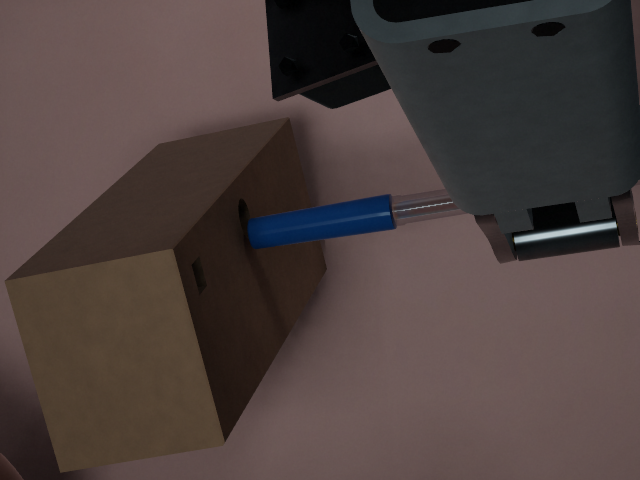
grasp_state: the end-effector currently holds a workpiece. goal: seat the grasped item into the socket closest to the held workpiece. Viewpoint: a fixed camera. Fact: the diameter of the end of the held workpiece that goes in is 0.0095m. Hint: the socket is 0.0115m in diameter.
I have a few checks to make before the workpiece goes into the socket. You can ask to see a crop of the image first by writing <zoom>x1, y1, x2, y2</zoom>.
<zoom>210, 170, 360, 320</zoom>
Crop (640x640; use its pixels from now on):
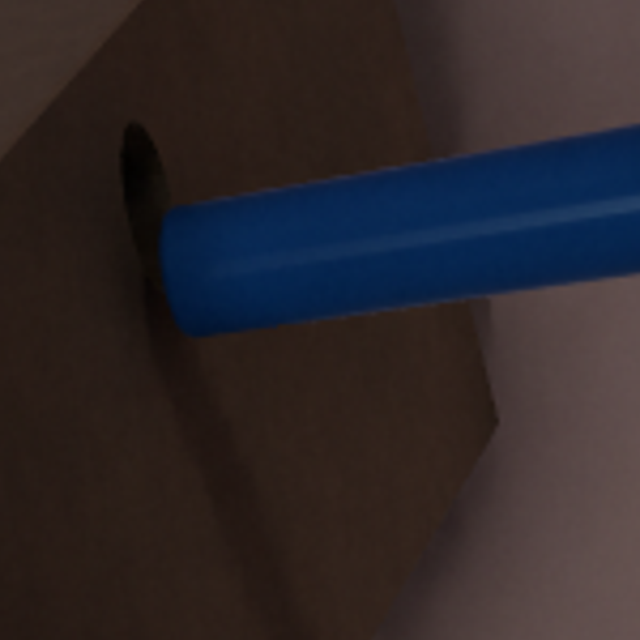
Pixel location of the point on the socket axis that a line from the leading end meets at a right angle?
(179, 201)
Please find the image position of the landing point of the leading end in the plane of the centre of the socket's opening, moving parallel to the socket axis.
(143, 279)
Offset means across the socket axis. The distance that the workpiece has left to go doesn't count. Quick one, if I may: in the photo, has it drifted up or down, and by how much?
Down, 5 mm
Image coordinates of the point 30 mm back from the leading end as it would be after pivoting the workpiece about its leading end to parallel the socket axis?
(614, 189)
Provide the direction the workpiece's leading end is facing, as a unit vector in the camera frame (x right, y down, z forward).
[-0.96, 0.15, 0.22]
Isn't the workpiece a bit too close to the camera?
Yes
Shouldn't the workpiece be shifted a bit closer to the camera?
No
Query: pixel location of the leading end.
(173, 274)
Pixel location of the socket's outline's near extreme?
(126, 210)
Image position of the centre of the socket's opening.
(149, 206)
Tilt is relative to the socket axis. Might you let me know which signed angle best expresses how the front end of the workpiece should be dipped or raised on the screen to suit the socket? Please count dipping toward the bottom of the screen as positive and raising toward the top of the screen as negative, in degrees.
+2°
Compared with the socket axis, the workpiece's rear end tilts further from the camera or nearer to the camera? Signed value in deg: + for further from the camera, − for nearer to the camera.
1
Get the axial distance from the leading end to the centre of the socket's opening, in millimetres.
2 mm
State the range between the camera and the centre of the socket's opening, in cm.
53.0 cm
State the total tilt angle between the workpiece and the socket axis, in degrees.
2°
